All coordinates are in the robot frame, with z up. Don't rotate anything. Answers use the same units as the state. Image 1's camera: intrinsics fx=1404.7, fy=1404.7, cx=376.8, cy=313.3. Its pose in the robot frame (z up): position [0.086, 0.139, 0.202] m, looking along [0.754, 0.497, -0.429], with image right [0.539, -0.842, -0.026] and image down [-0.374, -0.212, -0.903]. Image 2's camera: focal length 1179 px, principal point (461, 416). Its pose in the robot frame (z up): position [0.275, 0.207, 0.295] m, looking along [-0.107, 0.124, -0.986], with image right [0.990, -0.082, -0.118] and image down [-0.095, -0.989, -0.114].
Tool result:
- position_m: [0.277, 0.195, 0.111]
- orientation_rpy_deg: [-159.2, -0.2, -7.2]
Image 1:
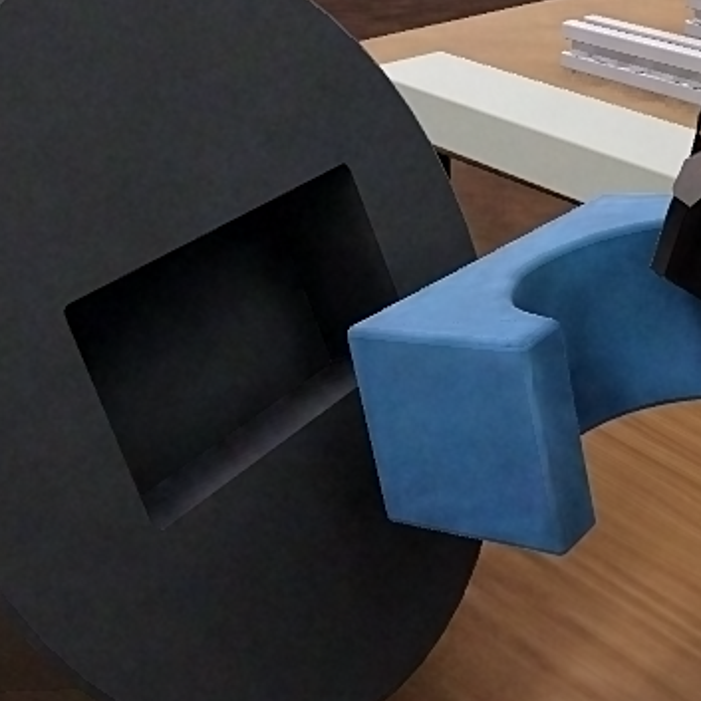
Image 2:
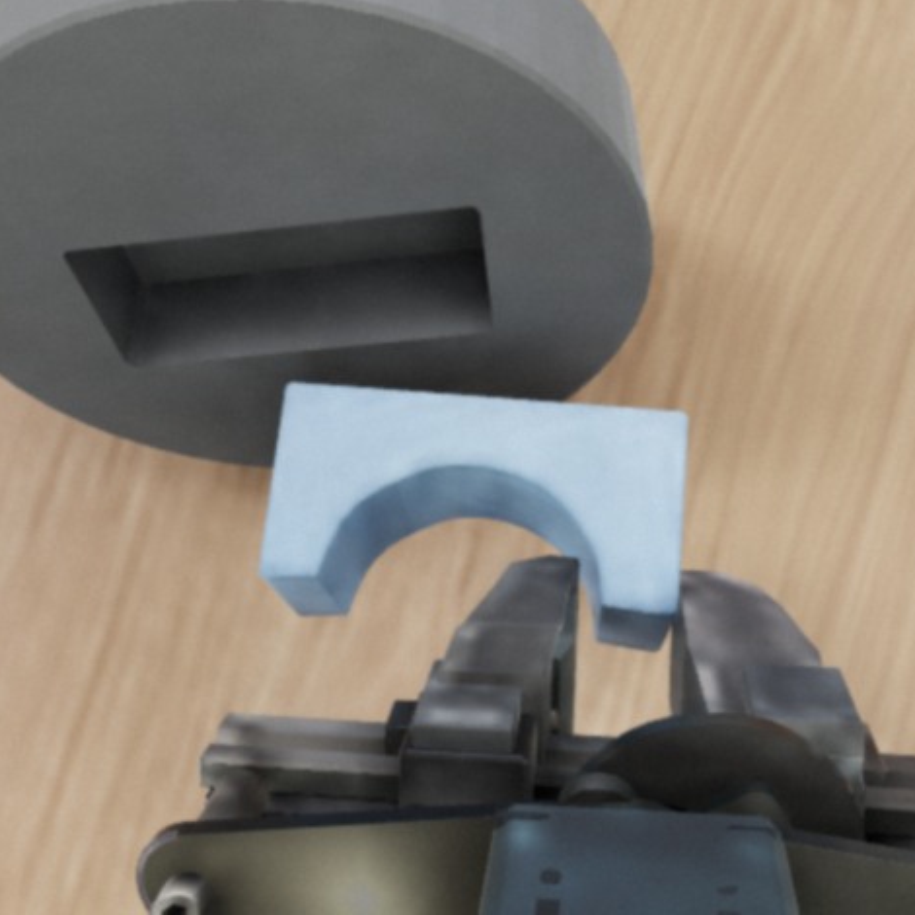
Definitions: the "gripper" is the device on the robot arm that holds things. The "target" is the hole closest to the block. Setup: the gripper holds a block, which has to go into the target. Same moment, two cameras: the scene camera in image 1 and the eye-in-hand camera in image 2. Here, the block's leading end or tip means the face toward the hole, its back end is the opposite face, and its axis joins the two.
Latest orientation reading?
[-159.2, -0.2, -7.2]
